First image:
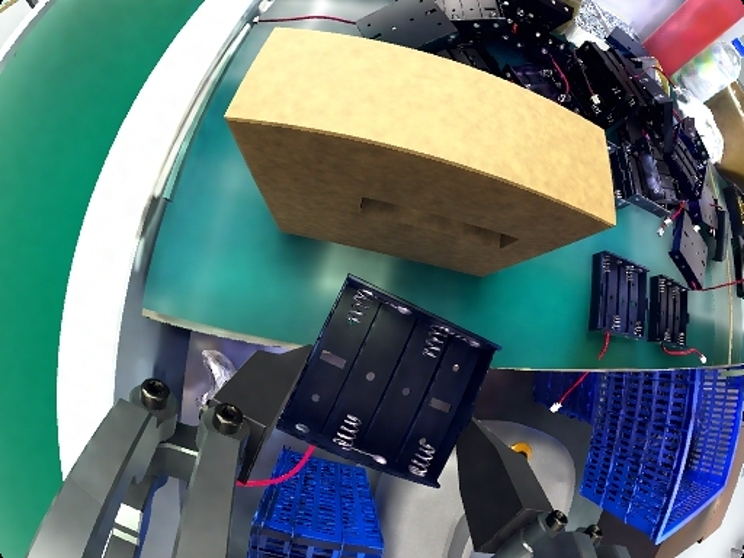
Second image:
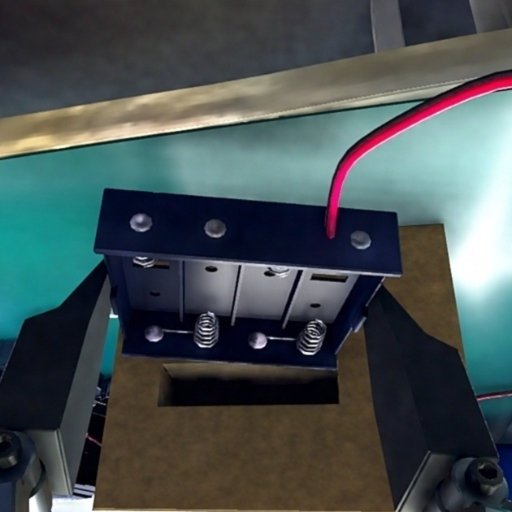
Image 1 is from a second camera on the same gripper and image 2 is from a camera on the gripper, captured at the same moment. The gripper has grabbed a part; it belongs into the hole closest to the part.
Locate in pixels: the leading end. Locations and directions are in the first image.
(425, 312)
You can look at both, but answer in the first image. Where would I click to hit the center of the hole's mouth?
(440, 224)
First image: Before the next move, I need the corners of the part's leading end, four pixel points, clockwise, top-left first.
(349, 270), (504, 345), (484, 345), (346, 279)
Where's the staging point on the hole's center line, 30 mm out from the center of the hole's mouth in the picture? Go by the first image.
(428, 300)
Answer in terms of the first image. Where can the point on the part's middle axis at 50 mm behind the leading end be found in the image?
(368, 437)
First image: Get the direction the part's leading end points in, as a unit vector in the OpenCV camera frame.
[0.42, -0.88, 0.22]
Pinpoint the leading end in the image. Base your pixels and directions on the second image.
(231, 339)
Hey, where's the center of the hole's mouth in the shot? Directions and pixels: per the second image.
(246, 383)
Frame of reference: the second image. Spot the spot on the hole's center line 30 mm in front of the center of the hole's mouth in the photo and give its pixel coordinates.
(232, 347)
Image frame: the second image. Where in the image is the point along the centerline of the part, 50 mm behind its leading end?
(247, 251)
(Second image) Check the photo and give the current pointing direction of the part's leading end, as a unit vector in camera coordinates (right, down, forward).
[-0.08, 0.43, 0.90]
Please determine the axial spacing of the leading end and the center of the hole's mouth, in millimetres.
35 mm
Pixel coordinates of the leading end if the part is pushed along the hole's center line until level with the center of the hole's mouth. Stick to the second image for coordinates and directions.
(247, 381)
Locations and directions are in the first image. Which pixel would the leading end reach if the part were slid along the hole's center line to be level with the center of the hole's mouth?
(439, 224)
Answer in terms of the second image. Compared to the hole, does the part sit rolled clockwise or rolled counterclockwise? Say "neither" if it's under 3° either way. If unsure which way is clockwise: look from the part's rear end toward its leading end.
neither
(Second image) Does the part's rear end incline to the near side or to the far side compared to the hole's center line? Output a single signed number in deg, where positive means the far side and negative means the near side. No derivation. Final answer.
-7
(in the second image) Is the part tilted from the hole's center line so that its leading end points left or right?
Left
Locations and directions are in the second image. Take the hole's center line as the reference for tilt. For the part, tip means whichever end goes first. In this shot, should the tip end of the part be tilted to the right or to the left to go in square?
It should be tilted to the right.
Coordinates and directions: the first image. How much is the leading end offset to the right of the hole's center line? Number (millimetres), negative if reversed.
0
